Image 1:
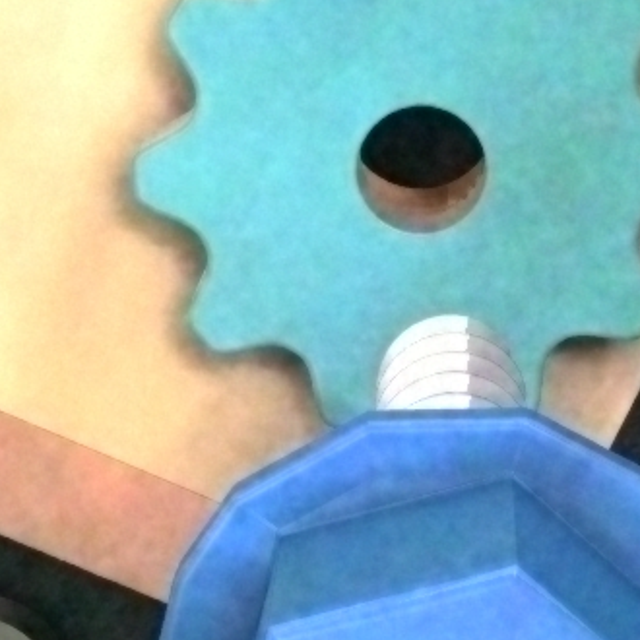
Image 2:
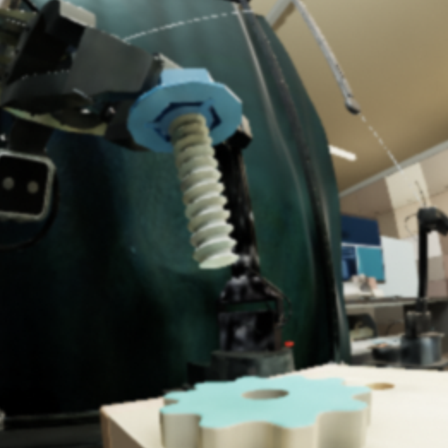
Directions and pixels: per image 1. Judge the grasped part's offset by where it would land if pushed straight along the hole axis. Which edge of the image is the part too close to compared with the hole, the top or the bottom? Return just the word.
bottom
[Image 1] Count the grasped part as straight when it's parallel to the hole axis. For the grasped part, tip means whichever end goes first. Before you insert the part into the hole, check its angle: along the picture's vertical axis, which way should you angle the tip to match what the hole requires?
Down
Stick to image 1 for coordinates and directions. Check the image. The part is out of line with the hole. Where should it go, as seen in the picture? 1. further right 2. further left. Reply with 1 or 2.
2
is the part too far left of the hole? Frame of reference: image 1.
no
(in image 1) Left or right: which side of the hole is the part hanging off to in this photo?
right
